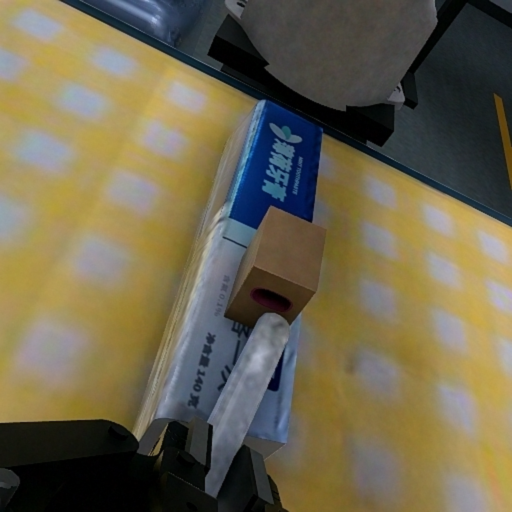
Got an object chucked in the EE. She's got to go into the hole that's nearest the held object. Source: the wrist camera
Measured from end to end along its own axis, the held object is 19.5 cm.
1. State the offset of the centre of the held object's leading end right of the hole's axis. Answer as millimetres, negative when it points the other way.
4.7
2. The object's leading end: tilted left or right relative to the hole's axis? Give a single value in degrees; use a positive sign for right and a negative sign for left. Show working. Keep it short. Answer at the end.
Leading end at [279, 316]
50 mm back along its center line: [224, 423]
If it were straight, that would be at [255, 429]
The difference has a component of 31.3 px left
At about 2.89 px/mm, that's 31.3 / 2.89 = 10.8 mm
Its tail end leans asin(10.8 / 50) = 12° that way, so its leading end points right
Answer: 12
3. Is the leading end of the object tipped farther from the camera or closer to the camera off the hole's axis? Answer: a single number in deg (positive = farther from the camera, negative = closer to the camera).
-4
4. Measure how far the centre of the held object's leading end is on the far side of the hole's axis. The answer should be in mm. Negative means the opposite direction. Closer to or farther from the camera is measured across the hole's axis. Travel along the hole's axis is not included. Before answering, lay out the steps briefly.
Leading end at [279, 316], hole at [271, 299]
Gap along the axis ≈ 1.9 mm
Pushed straight in, it lands at [280, 312]
Its miss has a component of 10.7 px farther from the camera
Scale that way ≈ 1.56 px/mm
Offset = 10.7 / 1.56 = 6.9 mm
Answer: 6.9
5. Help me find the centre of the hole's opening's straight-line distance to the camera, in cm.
21.2 cm
